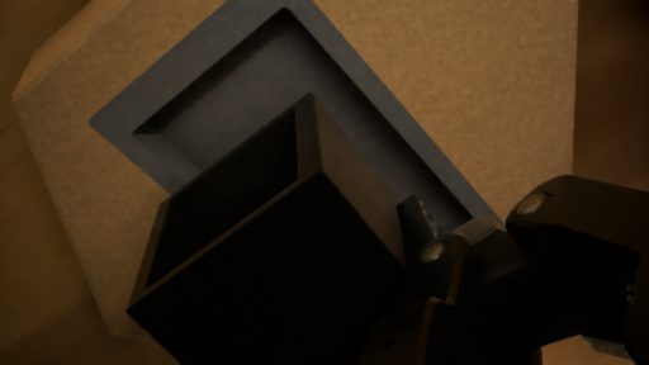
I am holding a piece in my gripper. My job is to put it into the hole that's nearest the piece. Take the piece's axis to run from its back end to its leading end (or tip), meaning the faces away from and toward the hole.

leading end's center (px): (338, 270)
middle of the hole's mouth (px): (319, 185)
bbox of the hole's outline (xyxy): [128, 4, 485, 322]
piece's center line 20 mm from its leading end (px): (346, 317)
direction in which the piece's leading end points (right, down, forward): [-0.07, -0.42, 0.90]
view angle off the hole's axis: 34 degrees
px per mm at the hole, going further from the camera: 3.2
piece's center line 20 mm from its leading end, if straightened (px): (348, 328)
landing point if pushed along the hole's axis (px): (329, 221)
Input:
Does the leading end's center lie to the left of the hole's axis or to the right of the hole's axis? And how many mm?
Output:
1 mm right
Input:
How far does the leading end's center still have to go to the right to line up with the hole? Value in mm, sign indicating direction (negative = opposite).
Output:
-1
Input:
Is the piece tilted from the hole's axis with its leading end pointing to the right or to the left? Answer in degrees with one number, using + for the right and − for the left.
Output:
1
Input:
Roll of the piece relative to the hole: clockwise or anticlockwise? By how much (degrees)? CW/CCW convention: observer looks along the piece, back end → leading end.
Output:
3 degrees clockwise
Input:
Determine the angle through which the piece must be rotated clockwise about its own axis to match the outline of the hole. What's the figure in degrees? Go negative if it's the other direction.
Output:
-3
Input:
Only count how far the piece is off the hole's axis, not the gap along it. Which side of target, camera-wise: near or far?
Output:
Far.
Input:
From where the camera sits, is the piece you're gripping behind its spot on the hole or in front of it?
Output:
Behind
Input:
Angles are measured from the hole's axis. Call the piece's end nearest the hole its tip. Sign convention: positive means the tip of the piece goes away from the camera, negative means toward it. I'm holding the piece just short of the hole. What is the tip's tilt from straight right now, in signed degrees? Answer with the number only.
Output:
9
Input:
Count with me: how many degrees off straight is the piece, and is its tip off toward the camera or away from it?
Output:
9 degrees, away from the camera.
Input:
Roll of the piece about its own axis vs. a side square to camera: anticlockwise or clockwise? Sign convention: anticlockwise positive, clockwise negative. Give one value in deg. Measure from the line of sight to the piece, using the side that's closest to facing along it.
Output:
28
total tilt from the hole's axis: 9 degrees
